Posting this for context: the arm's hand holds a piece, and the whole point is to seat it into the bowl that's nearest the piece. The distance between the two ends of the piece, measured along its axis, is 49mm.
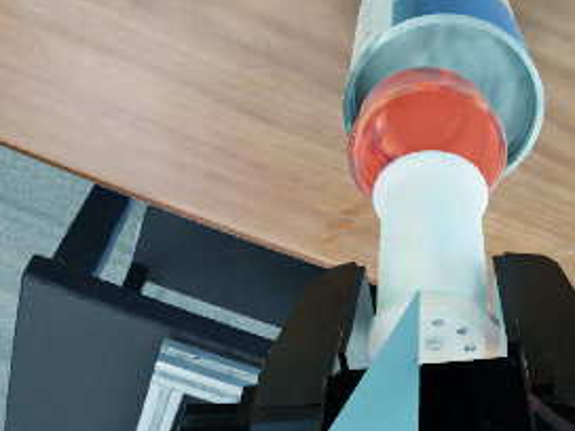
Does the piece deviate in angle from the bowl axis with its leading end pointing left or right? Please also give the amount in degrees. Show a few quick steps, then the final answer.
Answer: Leading end at [430, 195]
30 mm back along its center line: [432, 281]
If it were straight, that would be at [434, 267]
The difference has a component of 3.0 px left
At about 4.42 px/mm, that's 3.0 / 4.42 = 0.7 mm
Its tail end leans asin(0.7 / 30) = 1° that way, so its leading end points right
Answer: Right, 1°

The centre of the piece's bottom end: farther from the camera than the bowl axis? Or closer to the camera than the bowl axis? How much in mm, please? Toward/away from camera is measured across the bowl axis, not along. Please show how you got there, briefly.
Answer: Leading end at [430, 195], bowl at [427, 157]
Gap along the axis ≈ 29.7 mm
Pushed straight in, it lands at [427, 139]
Its miss has a component of 17.2 px closer to the camera
Scale that way ≈ 3.0 px/mm
Offset = 17.2 / 3.0 = 5.7 mm
Answer: Closer, 5.7 mm

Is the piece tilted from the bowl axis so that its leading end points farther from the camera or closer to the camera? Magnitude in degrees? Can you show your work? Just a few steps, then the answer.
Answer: Leading end at [430, 195]
30 mm back along its center line: [432, 281]
If it were straight, that would be at [434, 267]
The difference has a component of 15.0 px farther from the camera
At about 3.44 px/mm, that's 15.0 / 3.44 = 4.4 mm
Its tail end leans asin(4.4 / 30) = 8° that way, so its leading end points closer to the camera
Answer: Closer, 8°

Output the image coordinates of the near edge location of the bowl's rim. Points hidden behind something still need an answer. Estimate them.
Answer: [423, 90]

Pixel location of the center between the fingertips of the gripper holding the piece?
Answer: [432, 293]

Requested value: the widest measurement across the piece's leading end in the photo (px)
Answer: 114 px

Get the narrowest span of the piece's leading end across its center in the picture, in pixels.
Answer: 86 px

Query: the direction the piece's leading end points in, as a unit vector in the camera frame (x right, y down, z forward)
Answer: [-0.02, -0.63, 0.78]

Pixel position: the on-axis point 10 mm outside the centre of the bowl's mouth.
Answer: [428, 174]
